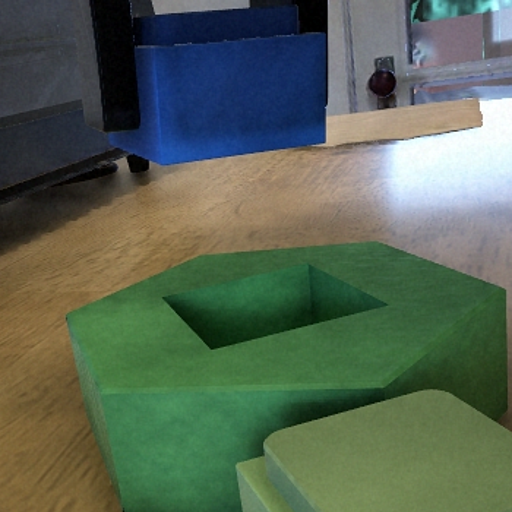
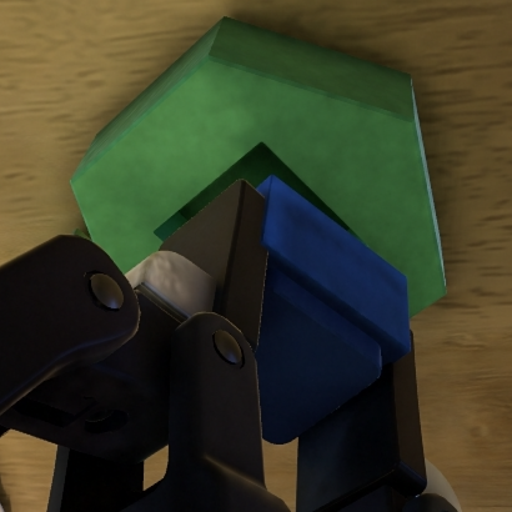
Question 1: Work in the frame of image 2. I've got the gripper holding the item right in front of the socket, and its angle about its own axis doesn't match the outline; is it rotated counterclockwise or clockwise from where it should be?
It's rotated 5° counterclockwise from where it should be.

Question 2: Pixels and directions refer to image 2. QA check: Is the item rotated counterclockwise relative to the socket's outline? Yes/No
Yes

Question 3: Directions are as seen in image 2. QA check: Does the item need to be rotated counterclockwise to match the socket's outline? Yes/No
No

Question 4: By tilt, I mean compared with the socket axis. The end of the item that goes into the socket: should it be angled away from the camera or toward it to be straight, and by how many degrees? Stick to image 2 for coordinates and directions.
Away from the camera, 5°

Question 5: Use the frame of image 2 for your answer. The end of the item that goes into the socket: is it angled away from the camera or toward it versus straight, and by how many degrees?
Toward the camera, 5°

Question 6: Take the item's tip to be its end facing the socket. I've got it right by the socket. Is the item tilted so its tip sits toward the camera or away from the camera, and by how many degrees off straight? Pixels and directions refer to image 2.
Tip toward the camera, 5°

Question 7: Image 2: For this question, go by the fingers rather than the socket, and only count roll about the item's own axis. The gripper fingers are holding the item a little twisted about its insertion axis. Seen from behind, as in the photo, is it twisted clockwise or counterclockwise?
Counterclockwise

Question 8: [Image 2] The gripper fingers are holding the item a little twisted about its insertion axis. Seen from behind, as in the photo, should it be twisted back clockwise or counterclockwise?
Clockwise

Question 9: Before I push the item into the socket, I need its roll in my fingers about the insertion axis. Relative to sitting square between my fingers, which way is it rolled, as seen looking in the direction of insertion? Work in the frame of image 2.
Counterclockwise

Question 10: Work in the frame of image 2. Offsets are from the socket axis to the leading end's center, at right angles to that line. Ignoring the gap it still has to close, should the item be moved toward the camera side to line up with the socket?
No

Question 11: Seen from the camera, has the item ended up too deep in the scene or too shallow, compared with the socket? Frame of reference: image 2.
Too shallow

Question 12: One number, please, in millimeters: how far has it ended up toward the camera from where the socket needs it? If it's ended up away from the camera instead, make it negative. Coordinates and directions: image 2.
+11.4 mm

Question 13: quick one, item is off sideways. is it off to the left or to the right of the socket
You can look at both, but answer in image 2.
to the right

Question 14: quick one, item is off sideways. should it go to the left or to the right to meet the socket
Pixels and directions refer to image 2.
to the left

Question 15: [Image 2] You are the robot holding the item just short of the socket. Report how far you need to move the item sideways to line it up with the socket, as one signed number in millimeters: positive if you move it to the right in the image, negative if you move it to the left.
-5.4 mm
